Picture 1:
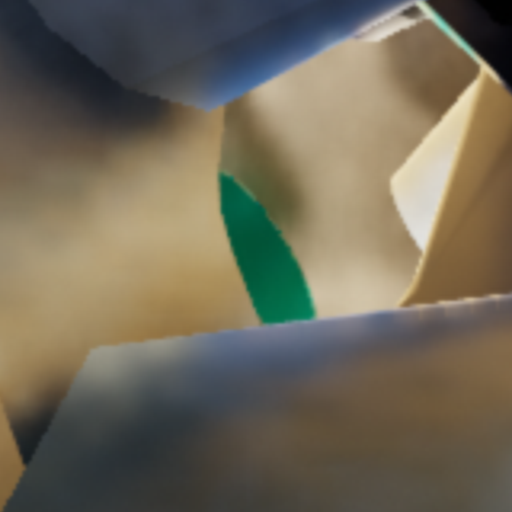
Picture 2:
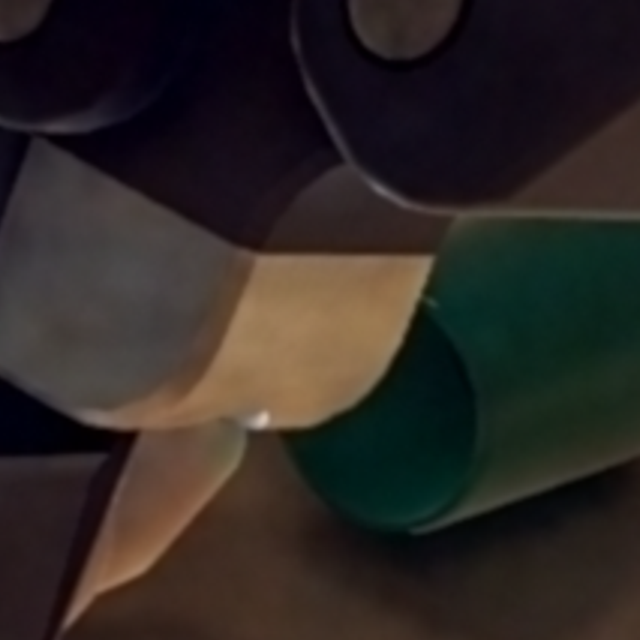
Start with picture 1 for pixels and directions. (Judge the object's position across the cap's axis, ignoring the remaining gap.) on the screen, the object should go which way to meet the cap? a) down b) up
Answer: b

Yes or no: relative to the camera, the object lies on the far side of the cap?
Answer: Yes

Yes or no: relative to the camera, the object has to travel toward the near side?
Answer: Yes
